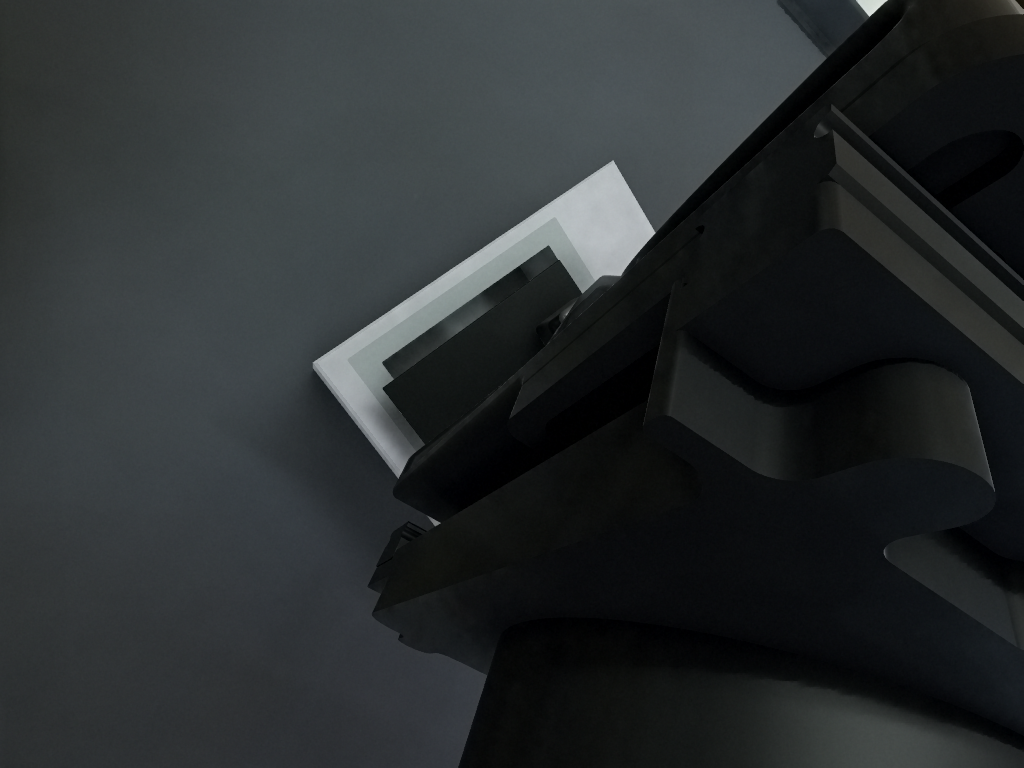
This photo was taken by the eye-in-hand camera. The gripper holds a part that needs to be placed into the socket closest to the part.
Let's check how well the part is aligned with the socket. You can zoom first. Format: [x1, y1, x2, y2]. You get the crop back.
[110, 150, 680, 720]
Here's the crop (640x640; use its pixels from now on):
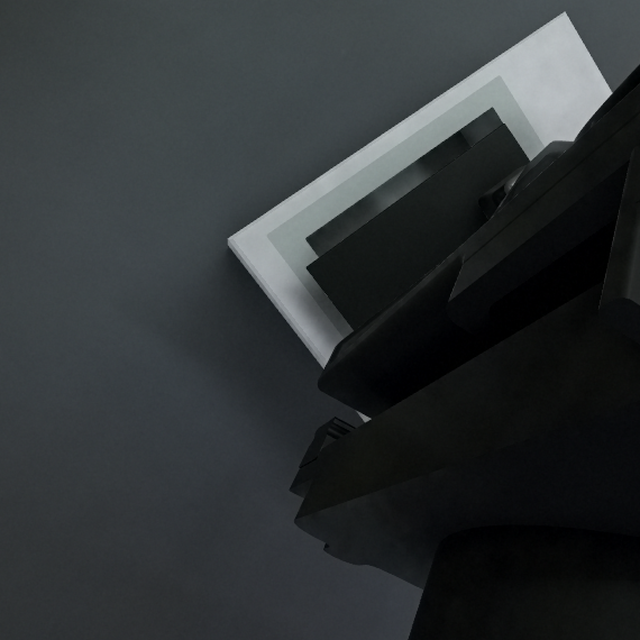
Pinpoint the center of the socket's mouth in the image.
(460, 251)
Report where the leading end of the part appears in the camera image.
(469, 277)
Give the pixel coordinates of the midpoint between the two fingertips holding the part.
(593, 189)
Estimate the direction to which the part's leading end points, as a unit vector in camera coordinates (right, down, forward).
[-0.27, 0.01, 0.96]
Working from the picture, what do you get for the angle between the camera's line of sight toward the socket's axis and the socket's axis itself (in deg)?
21°
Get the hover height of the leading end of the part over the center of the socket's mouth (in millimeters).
14.9 mm
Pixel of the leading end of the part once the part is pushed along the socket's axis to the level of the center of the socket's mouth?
(451, 276)
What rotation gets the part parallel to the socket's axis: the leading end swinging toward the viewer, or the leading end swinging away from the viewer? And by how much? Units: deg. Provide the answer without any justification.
toward, 4°
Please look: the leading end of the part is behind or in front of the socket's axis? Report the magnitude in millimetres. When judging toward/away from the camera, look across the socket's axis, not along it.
in front, 3.0 mm
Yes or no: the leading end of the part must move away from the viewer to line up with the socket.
yes
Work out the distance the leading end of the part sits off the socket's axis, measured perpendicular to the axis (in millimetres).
8.2 mm
